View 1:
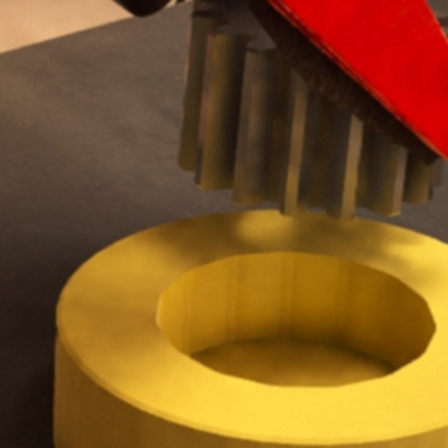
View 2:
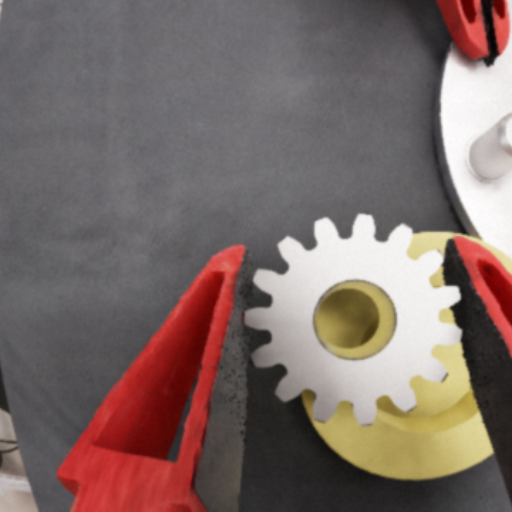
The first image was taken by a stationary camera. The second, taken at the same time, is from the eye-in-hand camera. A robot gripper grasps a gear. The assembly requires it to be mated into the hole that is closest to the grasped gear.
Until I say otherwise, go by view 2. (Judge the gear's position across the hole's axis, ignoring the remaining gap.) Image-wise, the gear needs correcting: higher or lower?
Lower
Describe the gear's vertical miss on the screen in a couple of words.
Too far up
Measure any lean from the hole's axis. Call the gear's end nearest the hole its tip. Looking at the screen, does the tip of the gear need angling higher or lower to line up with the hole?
Higher
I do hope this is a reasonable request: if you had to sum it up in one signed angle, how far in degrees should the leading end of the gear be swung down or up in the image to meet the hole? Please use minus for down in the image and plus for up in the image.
+5°
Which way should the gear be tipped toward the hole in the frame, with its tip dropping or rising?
rising
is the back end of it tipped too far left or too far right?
left
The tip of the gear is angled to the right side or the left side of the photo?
It is angled to the right side.
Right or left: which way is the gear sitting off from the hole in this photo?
left
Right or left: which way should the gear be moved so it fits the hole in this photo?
right
